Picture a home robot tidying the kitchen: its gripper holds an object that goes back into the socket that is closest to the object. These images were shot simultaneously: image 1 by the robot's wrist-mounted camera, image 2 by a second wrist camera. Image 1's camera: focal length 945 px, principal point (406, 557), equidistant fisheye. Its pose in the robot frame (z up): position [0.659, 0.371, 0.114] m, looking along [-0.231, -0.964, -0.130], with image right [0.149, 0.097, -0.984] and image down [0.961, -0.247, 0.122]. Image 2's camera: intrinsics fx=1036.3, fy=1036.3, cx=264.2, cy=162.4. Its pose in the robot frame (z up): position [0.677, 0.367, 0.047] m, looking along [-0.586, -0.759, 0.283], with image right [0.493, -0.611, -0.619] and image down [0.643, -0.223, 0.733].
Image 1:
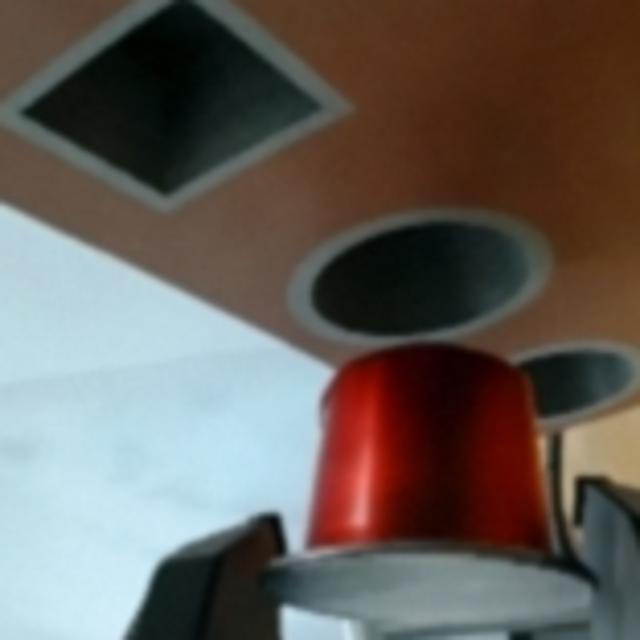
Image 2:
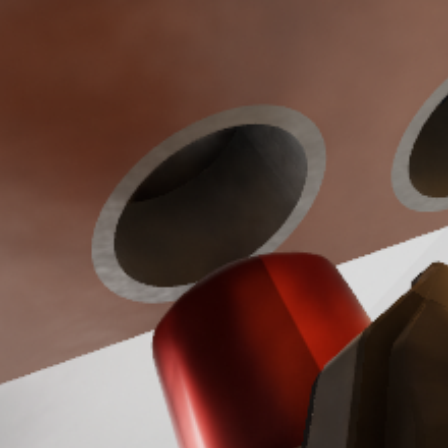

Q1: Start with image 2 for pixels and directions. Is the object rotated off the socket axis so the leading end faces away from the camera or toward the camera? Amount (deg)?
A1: 5° toward

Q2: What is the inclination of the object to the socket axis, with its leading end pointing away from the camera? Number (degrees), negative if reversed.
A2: -5

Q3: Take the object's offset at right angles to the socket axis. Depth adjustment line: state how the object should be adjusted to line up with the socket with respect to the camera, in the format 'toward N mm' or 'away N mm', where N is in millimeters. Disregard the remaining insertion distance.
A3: away 3.4 mm

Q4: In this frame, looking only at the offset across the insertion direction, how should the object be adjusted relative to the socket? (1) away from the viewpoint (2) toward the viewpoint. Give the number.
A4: 1

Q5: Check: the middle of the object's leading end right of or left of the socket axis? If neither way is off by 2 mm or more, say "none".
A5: Left

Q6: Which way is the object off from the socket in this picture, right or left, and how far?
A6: Left, 3.3 mm

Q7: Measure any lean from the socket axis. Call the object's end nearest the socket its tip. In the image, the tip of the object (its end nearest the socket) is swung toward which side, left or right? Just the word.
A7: right

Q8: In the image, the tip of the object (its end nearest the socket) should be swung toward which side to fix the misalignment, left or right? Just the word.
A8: left
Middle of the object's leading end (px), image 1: (430, 360)
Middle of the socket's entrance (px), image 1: (421, 284)
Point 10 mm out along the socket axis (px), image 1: (433, 354)
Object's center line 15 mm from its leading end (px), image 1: (428, 481)
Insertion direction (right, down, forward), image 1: [-0.15, -0.96, 0.23]
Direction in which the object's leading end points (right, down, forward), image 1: [0.02, -0.97, 0.24]
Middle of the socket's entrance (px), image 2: (214, 209)
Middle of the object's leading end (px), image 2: (233, 284)
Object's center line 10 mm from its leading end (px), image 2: (265, 356)
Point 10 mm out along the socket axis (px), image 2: (252, 263)
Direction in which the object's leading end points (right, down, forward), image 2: [-0.39, -0.76, 0.52]
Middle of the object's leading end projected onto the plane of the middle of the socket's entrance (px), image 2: (184, 211)
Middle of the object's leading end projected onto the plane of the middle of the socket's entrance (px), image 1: (413, 267)
